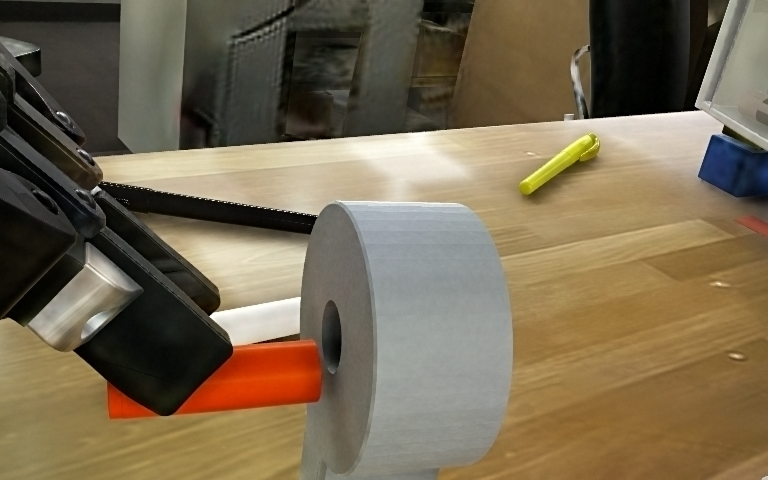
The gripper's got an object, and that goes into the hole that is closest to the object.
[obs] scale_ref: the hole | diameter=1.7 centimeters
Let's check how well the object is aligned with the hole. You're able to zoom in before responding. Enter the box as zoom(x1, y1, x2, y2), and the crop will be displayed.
zoom(150, 270, 360, 480)
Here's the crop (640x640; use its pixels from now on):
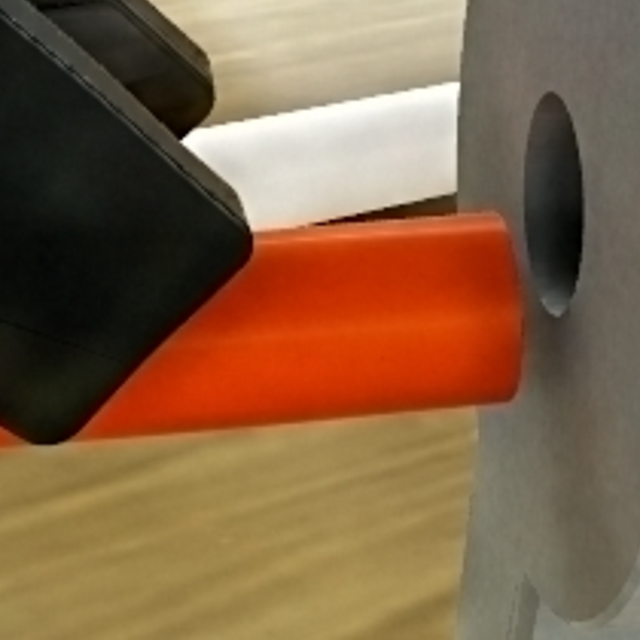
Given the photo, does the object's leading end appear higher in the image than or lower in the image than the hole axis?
lower
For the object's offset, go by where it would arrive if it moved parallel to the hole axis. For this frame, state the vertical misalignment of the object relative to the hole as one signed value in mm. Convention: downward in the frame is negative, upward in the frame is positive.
-7.7 mm
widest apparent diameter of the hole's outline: 223 px
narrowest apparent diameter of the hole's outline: 60 px
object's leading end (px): (503,306)
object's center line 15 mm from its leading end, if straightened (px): (308,315)
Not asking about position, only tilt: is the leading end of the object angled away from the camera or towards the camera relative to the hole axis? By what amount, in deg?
3 degrees towards
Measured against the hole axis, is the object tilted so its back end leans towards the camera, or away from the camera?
away
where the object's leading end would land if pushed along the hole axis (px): (549,304)
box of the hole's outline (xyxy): [523, 92, 583, 315]
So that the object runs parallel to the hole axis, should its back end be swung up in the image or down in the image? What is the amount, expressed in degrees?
2 degrees up
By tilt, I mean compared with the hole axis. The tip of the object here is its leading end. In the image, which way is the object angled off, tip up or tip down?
Tip up
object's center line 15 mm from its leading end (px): (307,324)
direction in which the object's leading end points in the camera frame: [0.96, -0.04, 0.28]
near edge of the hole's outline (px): (583,199)
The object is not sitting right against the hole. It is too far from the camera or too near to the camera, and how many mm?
Too far from the camera, by 1.9 mm.
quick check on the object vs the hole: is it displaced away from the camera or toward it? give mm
away from the camera, 1.9 mm
